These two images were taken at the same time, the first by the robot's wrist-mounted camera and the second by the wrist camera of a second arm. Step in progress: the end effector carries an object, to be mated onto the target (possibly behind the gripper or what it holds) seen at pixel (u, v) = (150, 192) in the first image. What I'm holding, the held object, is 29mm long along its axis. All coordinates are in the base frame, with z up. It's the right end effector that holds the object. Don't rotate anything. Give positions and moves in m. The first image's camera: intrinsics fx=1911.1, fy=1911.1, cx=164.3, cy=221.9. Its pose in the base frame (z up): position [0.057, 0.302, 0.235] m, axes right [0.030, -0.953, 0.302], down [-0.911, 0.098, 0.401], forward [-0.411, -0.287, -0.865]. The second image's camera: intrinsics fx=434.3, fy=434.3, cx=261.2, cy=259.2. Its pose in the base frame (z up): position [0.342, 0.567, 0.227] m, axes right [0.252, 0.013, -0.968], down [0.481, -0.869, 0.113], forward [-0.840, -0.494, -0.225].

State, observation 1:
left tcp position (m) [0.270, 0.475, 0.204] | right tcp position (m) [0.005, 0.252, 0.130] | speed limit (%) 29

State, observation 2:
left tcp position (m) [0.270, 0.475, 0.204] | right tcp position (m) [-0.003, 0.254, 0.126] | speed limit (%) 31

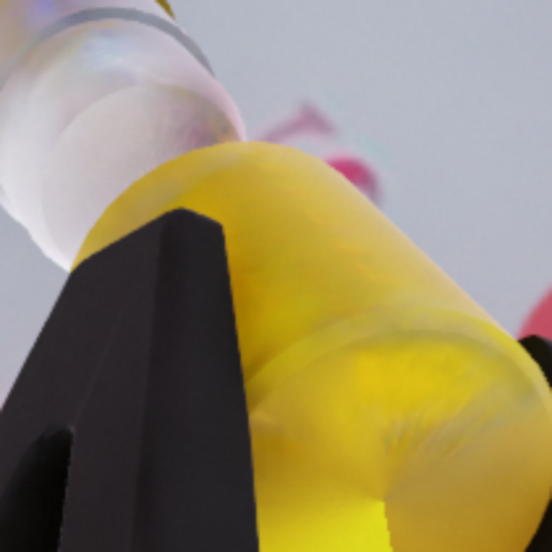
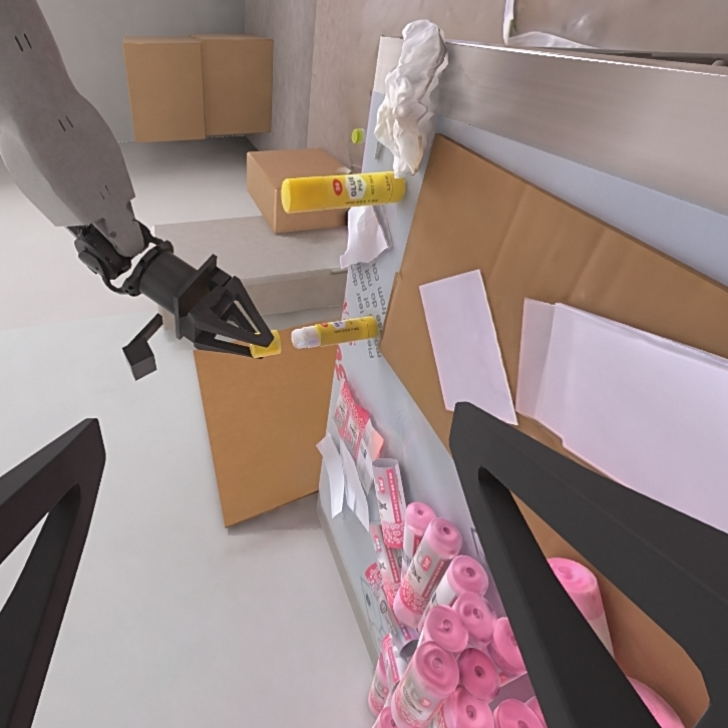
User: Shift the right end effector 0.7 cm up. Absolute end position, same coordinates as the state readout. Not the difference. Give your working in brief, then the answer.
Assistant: Now at [-0.003, 0.254, 0.126]
Move by [0.000, 0.000, 0.007]
x: -0.003 + 0.000 = -0.003
y: 0.254 + 0.000 = 0.254
z: 0.126 + 0.007 = 0.133
So: [-0.003, 0.254, 0.133]

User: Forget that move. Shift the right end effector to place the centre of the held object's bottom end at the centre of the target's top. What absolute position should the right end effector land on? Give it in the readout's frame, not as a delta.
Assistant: [-0.001, 0.255, 0.109]
